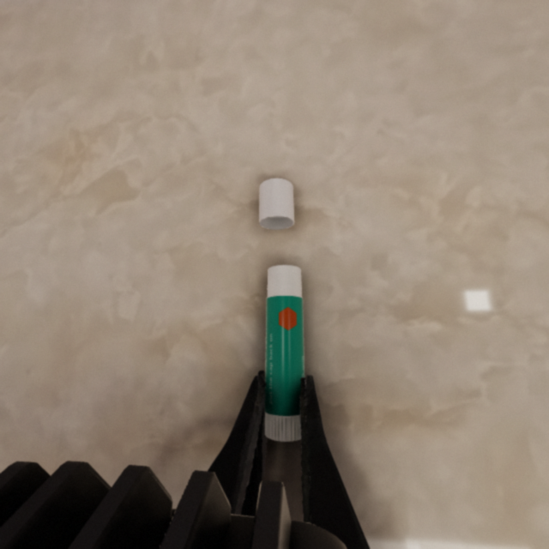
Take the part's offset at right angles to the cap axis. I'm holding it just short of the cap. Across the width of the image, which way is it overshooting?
To the right.

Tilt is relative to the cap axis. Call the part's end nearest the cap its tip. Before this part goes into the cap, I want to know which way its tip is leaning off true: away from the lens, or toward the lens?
Away from the lens

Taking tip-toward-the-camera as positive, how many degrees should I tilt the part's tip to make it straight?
4 degrees
